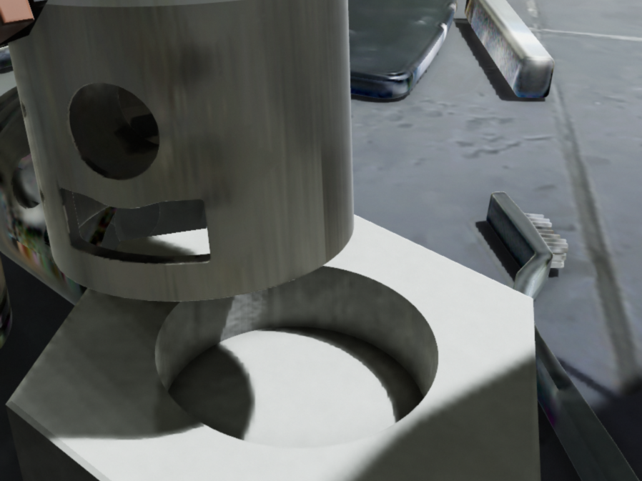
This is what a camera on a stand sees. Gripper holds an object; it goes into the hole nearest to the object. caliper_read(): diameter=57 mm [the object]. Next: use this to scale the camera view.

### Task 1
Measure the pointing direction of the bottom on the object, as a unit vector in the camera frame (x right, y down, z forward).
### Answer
[0.02, 0.89, 0.46]
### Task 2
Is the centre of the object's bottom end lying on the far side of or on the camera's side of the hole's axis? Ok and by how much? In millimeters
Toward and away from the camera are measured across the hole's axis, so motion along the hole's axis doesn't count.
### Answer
5.7 mm to the far side
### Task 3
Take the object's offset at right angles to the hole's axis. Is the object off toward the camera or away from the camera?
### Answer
away from the camera
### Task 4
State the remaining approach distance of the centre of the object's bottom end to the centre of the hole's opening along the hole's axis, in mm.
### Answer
24.2 mm
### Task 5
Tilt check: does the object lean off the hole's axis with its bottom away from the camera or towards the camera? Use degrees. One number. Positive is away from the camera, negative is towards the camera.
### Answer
-8
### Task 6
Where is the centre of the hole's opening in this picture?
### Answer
[298, 343]
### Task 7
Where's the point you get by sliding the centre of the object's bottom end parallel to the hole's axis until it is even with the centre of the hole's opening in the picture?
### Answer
[210, 327]
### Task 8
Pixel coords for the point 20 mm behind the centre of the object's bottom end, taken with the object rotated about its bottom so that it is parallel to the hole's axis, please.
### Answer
[203, 135]
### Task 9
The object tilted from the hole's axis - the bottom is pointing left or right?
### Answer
Right
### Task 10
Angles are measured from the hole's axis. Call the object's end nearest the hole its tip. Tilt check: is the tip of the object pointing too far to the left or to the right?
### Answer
right
